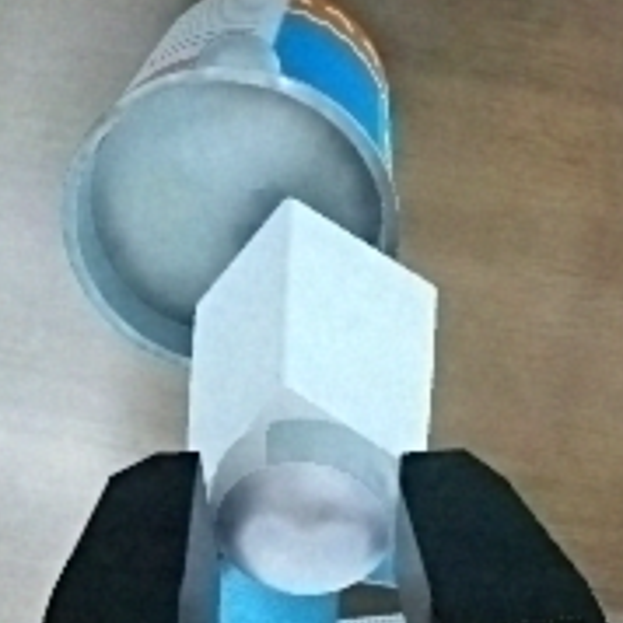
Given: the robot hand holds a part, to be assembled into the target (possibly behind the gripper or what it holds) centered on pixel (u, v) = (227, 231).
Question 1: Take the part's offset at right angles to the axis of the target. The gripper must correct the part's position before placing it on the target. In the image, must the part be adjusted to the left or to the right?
To the left
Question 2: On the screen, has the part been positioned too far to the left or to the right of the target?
It has been positioned too far to the right.
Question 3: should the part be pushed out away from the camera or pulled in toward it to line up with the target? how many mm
pulled in toward the camera, 10.4 mm
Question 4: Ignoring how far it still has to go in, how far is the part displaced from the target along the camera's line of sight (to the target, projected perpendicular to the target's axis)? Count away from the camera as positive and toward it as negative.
+10.4 mm
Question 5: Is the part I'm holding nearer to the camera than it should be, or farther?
It's farther than it should be.
